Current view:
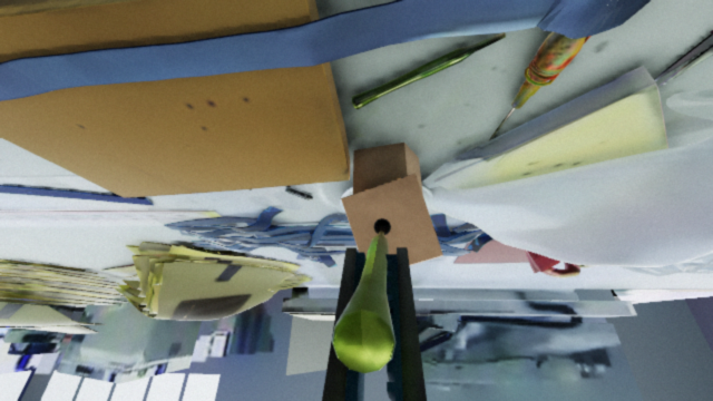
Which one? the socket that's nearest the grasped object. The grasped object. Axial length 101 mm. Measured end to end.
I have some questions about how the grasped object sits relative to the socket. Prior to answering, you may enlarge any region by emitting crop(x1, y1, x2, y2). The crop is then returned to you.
crop(320, 170, 440, 290)
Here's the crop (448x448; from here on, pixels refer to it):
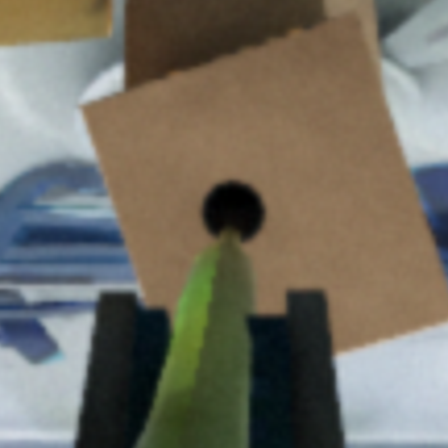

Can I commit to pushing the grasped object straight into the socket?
Yes. It's lined up and straight, so guide it straight in.

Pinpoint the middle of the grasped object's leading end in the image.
[229, 238]

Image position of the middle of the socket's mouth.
[233, 212]

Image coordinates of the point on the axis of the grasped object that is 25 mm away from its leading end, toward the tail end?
[223, 275]

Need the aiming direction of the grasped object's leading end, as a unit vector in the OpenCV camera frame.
[0.13, -0.05, 0.99]

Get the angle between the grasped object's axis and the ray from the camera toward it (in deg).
10

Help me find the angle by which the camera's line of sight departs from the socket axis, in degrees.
8

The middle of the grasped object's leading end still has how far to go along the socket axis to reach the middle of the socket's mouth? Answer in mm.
Can't tell exactly when looking along the axis: roughly 22 to 40 mm. A side view would help.

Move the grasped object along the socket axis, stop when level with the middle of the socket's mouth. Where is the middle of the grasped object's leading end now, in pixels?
[231, 213]
